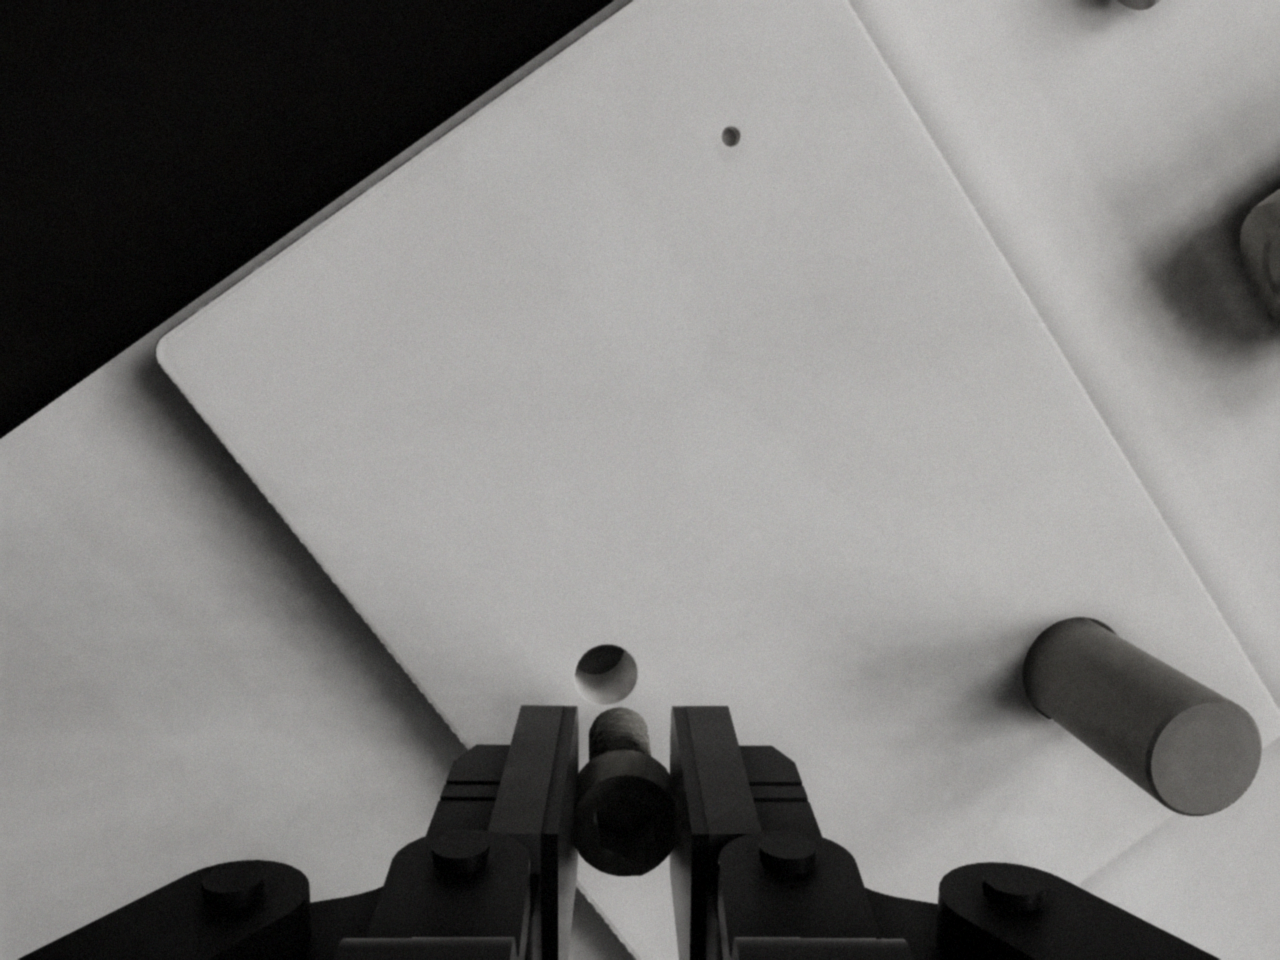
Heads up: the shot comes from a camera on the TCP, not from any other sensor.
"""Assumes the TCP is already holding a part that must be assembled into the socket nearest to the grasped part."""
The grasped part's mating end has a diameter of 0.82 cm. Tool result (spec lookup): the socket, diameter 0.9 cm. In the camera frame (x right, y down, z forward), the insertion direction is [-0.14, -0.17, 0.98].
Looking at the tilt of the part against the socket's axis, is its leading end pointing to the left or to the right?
right

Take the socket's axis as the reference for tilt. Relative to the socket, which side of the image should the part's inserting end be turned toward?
Left

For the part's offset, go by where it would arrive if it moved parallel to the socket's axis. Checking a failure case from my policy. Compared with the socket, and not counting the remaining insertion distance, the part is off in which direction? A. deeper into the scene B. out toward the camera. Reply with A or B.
A

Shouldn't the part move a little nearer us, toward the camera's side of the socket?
Yes
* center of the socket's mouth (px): (606, 675)
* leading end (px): (618, 735)
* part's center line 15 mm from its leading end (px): (621, 780)
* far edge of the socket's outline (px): (615, 702)
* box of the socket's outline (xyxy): [575, 645, 636, 704]
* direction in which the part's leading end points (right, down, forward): [-0.04, -0.18, 0.98]

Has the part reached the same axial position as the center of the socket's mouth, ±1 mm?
no
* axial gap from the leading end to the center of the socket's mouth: 12.4 mm
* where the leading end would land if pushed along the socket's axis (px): (608, 704)
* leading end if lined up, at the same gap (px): (616, 703)
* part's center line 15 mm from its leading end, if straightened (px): (633, 778)
